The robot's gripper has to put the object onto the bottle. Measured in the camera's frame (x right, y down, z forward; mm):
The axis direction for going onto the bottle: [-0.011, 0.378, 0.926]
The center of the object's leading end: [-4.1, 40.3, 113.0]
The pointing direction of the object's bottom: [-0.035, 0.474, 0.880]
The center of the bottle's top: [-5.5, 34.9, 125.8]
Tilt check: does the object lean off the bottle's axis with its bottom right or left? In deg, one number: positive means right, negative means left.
-1
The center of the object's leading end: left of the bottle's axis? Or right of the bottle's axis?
right
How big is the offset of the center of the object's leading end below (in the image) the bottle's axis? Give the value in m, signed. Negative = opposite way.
0.0098
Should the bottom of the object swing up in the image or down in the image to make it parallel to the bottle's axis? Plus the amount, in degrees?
6° up
